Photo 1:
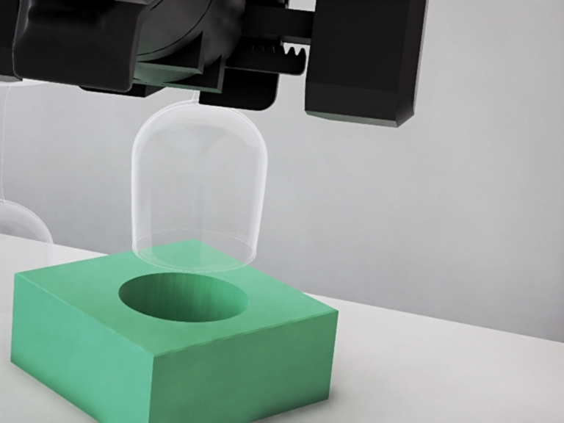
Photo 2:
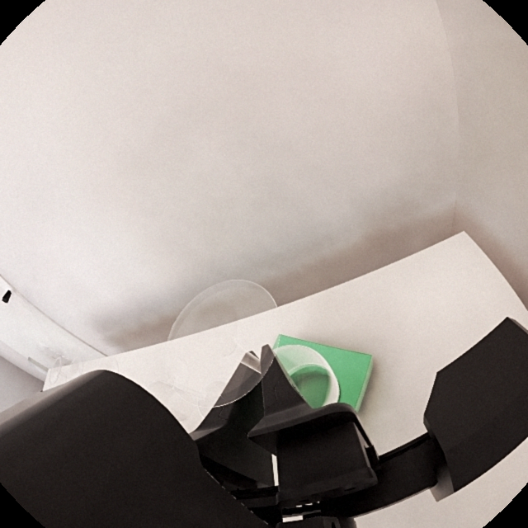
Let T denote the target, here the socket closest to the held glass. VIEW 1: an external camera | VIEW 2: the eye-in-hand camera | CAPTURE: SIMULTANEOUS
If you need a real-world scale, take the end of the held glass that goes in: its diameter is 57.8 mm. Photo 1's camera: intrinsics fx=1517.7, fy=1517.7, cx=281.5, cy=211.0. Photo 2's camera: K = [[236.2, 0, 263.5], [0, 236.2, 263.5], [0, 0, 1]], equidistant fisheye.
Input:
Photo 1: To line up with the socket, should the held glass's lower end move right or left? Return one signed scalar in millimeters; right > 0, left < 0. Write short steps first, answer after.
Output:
Leading end at [194, 250], socket at [184, 296]
Gap along the axis ≈ 23.7 mm
Pushed straight in, it lands at [189, 300]
Its miss has a component of 6.1 px right
Scale that way ≈ 2.25 px/mm
Offset = 6.1 / 2.25 = 2.7 mm
Answer: -2.7
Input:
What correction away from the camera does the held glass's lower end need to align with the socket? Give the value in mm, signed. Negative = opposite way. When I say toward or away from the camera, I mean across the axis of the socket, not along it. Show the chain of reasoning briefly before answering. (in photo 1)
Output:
Photo 1: leading end at [194, 250], socket at [184, 296]
Photo 2: leading end at [308, 393], socket at [309, 395]
Let g be the gap along the axis, d the offset away from photo 1's camera, and s the offset to the right in photo 1
s ≈ 2.7 mm
In photo 1 it looks 20.3 mm out along the axis: 0.93 g + 0.37 d = 20.3
In photo 2 it looks 2.1 mm out along the axis: 0.3 g + 0.85 d - 0.44 s = 2.1
Solving: g = 23.6 mm, d = -4.5 mm
Answer: 4.5
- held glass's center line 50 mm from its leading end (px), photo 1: [201, 141]
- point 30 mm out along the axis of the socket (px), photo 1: [189, 233]
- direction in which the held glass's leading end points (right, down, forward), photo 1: [-0.08, 0.94, 0.32]
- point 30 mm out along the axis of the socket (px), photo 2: [300, 389]
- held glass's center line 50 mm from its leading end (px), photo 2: [287, 382]
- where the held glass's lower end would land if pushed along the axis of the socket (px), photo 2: [314, 397]
